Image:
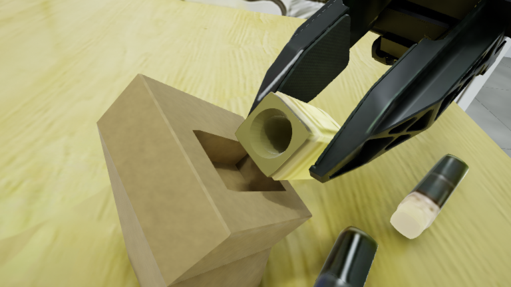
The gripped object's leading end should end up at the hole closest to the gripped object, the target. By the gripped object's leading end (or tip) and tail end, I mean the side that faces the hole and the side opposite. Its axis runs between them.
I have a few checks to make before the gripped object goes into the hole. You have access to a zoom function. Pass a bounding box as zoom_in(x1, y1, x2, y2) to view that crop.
zoom_in(120, 37, 370, 287)
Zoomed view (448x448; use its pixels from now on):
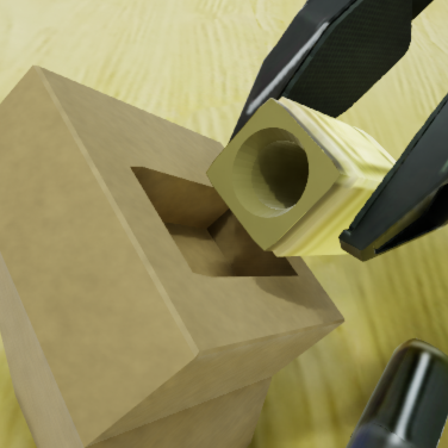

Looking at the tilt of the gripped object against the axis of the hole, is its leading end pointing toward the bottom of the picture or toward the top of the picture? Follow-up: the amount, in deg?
down, 6°

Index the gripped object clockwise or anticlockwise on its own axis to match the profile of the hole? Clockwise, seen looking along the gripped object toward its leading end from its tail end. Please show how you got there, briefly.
Across its leading end, its midline runs from [258, 182] to [318, 256]
Matched to the hole, that would run from [257, 182] to [319, 256]
So it's rolled about 2° clockwise
=> anticlockwise

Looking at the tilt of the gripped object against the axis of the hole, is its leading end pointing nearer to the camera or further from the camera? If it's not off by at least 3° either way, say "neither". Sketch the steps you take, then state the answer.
If it were straight, the gripped object would be seen about 75° from end-on
It's seen about 70° from end-on
Its tail end leans 75 - 70 = 5° nearer to the camera, so its leading end points further from the camera
=> further

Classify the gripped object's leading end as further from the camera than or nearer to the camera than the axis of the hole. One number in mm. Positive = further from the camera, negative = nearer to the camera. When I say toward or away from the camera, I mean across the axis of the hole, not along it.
8.5

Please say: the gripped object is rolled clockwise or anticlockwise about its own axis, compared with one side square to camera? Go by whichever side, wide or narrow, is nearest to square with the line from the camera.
clockwise
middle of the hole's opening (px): [224, 226]
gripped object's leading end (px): [287, 218]
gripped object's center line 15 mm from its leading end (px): [335, 166]
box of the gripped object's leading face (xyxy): [200, 172, 358, 258]
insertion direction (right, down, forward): [-0.71, 0.64, 0.28]
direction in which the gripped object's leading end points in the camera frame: [-0.61, 0.70, 0.36]
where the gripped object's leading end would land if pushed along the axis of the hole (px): [257, 243]
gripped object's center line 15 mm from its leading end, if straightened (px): [342, 171]
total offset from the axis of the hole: 11.1 mm
